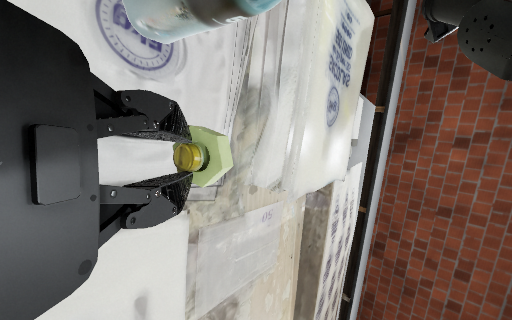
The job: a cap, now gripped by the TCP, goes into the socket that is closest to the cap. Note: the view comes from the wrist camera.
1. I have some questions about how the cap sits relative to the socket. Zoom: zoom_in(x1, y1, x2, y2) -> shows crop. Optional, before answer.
zoom_in(140, 100, 240, 200)
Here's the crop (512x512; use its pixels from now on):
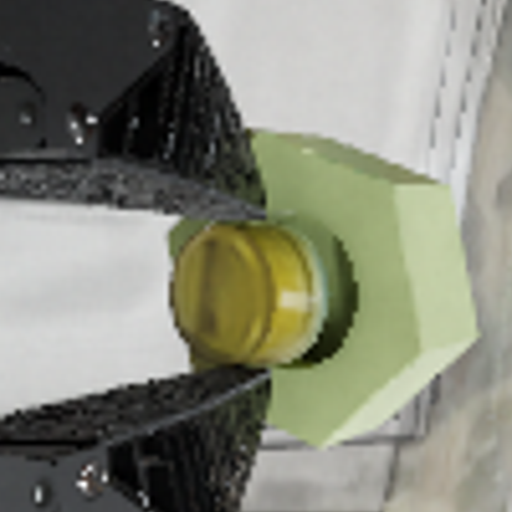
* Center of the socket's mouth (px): (287, 290)
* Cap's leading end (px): (271, 293)
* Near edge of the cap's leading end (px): (328, 285)
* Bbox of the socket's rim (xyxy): [222, 210, 356, 370]
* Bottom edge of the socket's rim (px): (300, 370)
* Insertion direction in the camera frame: [0.34, -0.10, 0.93]
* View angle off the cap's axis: 42.6°
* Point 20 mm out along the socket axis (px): (219, 300)
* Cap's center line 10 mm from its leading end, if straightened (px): (238, 298)
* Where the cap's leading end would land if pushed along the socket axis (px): (281, 292)
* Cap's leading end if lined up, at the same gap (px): (278, 292)

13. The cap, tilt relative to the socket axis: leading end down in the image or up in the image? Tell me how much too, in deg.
Down, 4.4°

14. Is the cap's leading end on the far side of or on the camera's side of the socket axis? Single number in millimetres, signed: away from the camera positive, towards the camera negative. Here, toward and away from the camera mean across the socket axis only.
+1.7

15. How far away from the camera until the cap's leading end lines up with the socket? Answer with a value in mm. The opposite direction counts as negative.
-1.7
